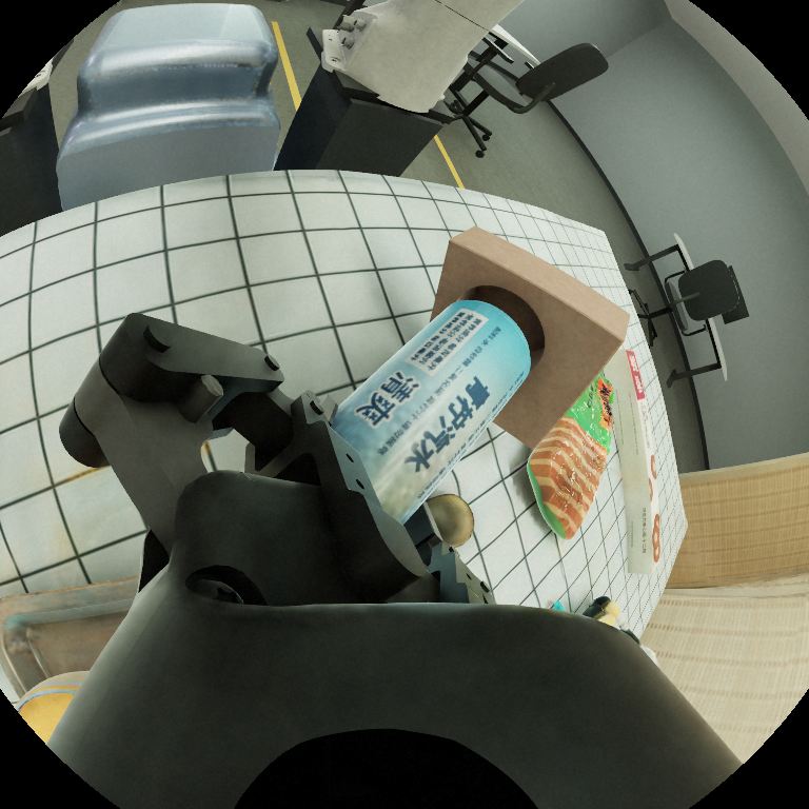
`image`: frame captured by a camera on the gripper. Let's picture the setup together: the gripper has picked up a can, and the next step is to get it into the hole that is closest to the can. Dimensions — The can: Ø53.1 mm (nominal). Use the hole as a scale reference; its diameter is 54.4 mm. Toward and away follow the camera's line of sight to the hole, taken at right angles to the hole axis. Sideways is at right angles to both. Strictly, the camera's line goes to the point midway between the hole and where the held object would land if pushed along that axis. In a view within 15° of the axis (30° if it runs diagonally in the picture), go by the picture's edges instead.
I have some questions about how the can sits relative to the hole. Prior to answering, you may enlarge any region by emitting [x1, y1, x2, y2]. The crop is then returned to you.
[370, 220, 630, 480]
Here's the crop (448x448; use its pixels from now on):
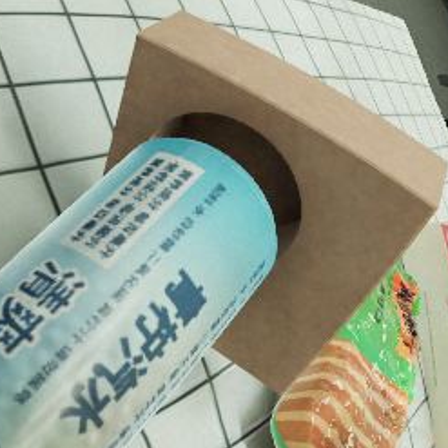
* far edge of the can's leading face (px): [178, 237]
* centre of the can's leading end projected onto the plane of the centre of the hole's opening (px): [218, 192]
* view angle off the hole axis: 39.5°
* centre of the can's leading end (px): [207, 205]
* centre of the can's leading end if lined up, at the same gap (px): [207, 206]
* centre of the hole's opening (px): [218, 194]
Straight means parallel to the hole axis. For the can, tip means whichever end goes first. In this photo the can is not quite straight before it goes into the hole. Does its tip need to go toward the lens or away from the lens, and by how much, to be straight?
Away from the lens, 11.7°
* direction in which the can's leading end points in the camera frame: [0.66, -0.67, 0.33]
